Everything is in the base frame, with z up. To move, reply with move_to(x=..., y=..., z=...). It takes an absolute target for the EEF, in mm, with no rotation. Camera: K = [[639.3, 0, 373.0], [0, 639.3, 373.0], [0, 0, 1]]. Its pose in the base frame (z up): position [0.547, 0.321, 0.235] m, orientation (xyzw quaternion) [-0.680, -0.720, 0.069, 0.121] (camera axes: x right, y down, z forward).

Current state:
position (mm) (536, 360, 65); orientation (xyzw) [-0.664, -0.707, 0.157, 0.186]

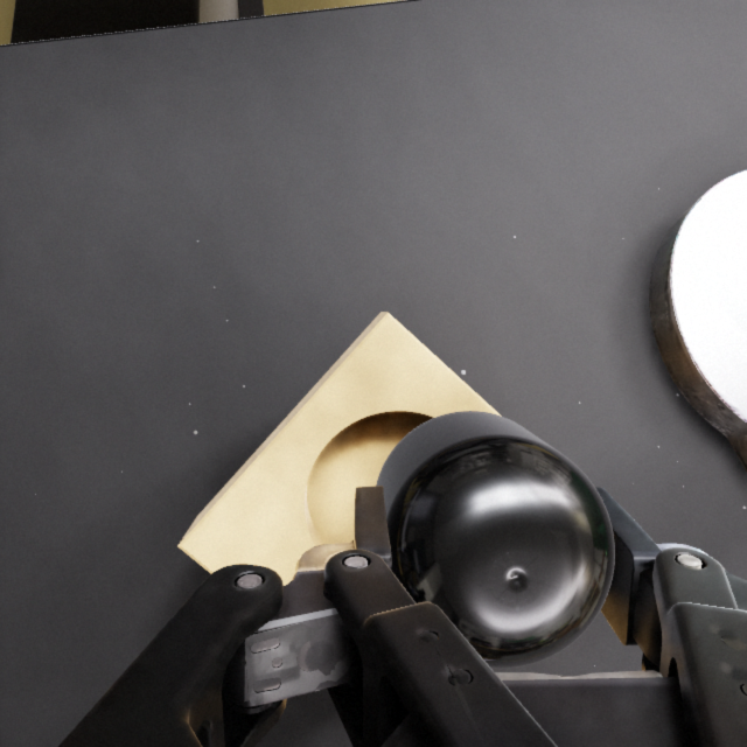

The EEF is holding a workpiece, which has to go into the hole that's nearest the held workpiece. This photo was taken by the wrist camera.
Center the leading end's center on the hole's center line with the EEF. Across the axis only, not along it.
move_to(x=540, y=342, z=64)
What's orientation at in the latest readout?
[-0.664, -0.707, 0.157, 0.186]
